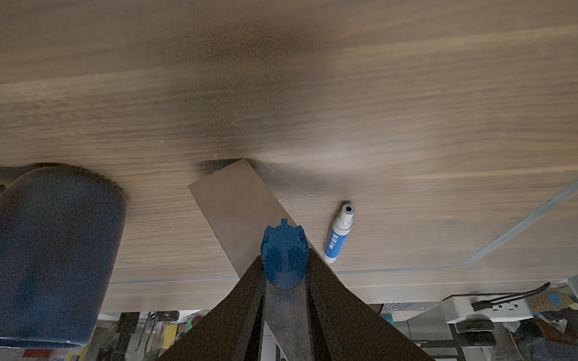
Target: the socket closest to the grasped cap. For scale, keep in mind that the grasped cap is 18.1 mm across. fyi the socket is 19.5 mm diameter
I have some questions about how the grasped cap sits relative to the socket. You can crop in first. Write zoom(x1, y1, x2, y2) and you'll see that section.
zoom(230, 230, 360, 360)
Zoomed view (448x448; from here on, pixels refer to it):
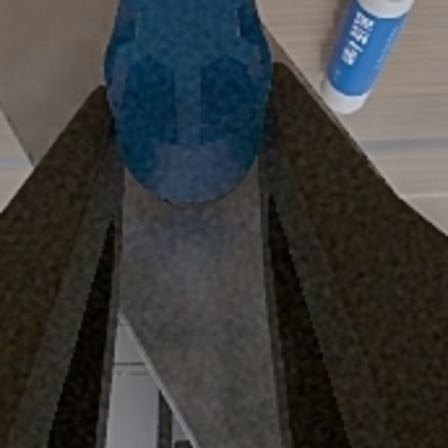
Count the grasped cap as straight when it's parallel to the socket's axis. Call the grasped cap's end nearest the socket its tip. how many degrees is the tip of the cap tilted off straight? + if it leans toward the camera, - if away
+4°
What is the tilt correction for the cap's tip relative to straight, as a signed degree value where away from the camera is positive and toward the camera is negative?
+4°
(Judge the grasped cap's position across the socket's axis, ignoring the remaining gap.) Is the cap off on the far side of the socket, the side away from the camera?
No
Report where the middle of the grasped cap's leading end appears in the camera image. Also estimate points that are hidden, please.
x=189, y=130
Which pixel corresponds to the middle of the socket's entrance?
x=190, y=138
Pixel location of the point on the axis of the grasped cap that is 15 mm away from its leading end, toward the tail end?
x=188, y=79
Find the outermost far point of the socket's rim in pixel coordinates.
x=190, y=75
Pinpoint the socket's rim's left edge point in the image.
x=125, y=138
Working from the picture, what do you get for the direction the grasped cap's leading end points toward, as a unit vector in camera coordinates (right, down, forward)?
[-0.01, 0.64, 0.77]
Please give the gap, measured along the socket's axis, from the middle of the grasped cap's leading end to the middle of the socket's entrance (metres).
0.0244 m
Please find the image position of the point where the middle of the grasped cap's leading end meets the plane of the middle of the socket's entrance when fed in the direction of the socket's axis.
x=189, y=181
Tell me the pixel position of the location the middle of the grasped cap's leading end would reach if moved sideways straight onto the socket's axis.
x=190, y=82
